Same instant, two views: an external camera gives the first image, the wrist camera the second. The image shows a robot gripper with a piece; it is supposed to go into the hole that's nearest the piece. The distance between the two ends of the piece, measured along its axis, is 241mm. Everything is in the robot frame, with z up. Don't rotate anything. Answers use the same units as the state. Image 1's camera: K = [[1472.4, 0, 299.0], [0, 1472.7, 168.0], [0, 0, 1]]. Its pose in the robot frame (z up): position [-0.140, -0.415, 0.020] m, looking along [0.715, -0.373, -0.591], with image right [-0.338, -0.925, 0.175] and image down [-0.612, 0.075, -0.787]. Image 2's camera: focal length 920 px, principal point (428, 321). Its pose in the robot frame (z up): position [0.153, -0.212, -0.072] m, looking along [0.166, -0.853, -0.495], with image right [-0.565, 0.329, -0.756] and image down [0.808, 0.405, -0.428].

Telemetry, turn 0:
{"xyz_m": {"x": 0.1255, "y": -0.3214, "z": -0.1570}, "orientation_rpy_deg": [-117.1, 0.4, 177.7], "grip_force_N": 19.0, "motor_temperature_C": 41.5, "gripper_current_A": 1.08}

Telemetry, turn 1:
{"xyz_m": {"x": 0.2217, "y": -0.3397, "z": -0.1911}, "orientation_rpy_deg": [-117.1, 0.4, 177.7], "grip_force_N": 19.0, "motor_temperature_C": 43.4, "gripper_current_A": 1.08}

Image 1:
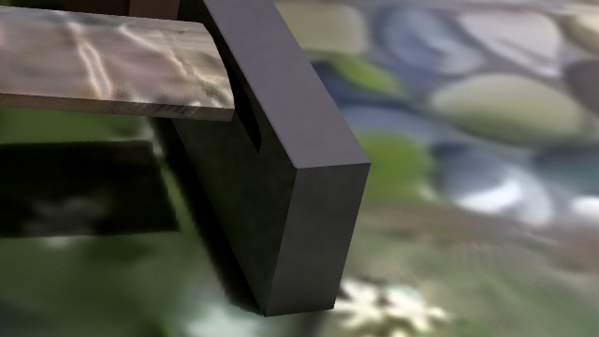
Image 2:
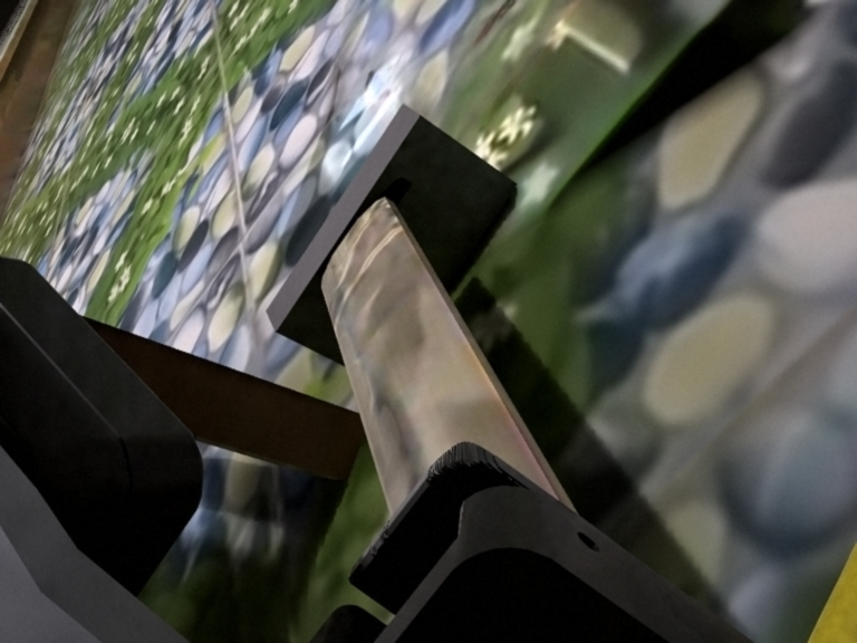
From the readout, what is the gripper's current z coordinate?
-0.1911 m

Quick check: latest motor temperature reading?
43.4 C

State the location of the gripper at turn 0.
{"x": 0.1255, "y": -0.3214, "z": -0.1570}
